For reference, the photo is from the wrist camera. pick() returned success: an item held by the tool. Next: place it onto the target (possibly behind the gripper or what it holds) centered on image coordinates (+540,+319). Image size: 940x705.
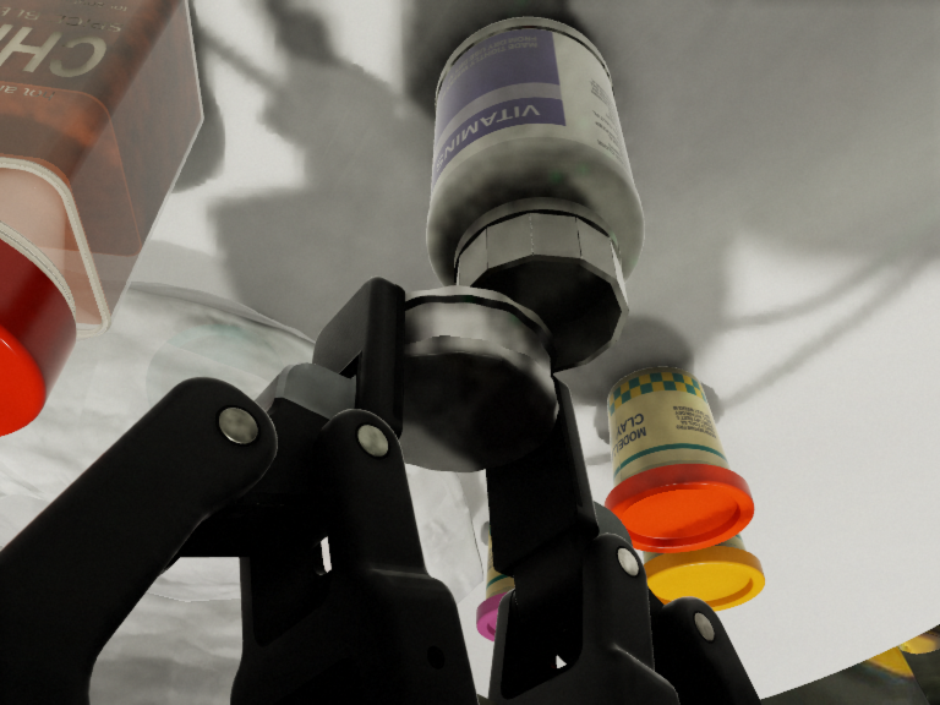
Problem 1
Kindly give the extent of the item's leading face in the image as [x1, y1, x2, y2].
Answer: [356, 286, 556, 417]

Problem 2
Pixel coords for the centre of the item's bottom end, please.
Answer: (456, 358)

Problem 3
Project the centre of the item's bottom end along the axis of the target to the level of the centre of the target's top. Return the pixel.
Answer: (456, 345)

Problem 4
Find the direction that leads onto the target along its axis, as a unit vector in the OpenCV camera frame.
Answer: [0.00, -0.75, 0.66]

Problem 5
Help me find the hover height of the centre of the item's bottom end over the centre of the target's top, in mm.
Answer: 3.4

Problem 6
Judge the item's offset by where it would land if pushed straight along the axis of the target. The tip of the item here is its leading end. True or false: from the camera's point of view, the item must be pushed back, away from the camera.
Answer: False

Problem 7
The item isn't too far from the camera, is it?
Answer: Yes, it is.

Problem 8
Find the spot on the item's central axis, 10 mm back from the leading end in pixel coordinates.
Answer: (454, 397)

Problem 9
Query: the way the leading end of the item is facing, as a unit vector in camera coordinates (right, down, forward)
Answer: [0.02, -0.75, 0.66]

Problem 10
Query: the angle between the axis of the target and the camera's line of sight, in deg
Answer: 46
